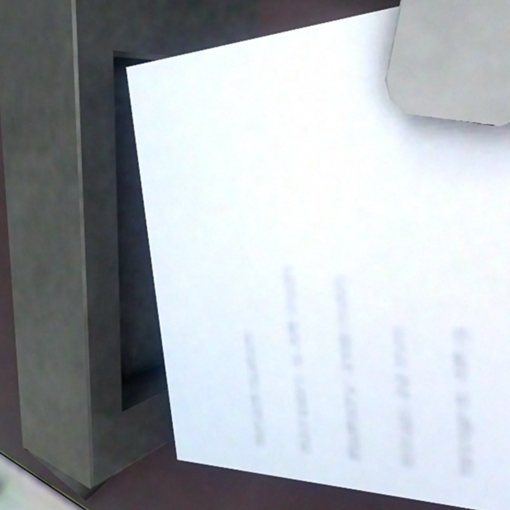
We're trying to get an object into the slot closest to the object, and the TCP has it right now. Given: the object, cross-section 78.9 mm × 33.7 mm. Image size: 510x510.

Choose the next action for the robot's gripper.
Swing the object's tail end 12° toward the bottom of the picture and 9° nearer to the camera, pivoting on its leading end. Move the object 4.7 mm toward the top of the picture and 6.8 mm further from the camera. Then push it straight in.
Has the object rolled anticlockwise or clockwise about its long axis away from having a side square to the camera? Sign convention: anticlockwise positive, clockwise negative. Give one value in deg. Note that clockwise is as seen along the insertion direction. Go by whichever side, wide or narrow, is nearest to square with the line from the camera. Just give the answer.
+10
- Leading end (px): (194, 256)
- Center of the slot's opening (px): (173, 231)
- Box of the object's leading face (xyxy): [126, 67, 244, 459]
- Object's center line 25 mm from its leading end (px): (302, 253)
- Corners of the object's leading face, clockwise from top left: (126, 67), (209, 77), (244, 395), (177, 459)
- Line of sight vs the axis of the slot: 49°
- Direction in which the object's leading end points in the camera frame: [-0.87, 0.03, 0.50]
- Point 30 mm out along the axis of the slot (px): (277, 250)
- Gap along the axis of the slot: 13.5 mm
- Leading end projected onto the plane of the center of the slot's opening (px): (150, 247)
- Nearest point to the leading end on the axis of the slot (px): (216, 239)
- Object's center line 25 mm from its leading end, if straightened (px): (292, 277)
